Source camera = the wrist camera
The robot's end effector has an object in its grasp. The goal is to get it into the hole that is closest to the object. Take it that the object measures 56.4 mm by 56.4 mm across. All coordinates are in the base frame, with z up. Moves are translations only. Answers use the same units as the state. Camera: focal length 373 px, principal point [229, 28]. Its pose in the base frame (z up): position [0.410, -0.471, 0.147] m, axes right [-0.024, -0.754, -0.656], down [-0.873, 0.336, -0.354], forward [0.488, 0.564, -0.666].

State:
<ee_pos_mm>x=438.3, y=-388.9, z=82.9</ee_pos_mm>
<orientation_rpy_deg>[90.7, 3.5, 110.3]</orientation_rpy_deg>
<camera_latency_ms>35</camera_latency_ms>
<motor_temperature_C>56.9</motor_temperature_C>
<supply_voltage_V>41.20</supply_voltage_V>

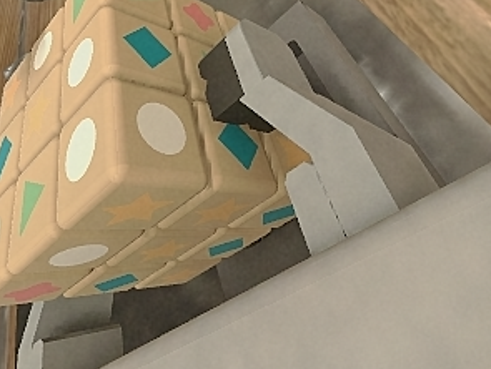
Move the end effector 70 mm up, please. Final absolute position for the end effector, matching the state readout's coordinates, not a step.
x=438.3, y=-388.9, z=152.9
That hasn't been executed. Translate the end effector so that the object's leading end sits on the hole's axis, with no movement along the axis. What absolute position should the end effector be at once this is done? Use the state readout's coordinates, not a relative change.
x=447.9, y=-382.9, z=82.9
